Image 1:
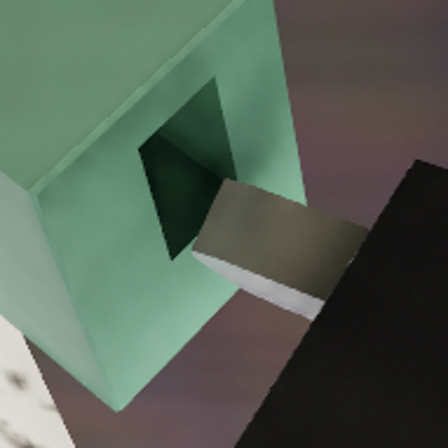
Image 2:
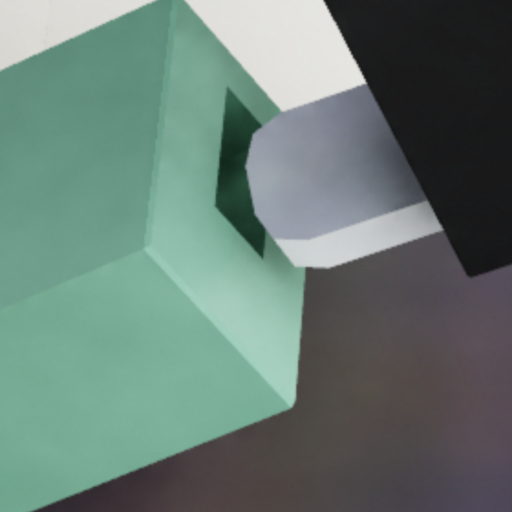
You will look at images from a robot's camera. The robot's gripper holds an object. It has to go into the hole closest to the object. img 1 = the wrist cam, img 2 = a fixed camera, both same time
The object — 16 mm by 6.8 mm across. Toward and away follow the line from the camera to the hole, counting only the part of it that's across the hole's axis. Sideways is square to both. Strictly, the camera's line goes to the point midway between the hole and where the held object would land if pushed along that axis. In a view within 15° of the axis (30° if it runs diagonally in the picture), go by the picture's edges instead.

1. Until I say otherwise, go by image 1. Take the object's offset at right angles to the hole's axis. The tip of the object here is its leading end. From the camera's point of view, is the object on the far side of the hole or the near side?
The far side
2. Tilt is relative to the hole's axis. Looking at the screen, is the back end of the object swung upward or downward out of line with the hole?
upward
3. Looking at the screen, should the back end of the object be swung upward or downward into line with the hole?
downward
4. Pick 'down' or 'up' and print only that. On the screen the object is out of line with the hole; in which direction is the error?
down
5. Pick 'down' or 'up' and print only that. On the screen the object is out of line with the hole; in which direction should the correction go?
up
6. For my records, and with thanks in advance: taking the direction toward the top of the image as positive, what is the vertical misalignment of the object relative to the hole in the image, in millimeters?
-2.6 mm
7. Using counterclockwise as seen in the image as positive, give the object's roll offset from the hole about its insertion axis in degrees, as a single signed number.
18.5
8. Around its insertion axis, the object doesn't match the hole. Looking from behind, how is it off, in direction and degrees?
Counter-clockwise by 18.5°
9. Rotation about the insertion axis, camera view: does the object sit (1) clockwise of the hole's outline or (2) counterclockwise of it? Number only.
2
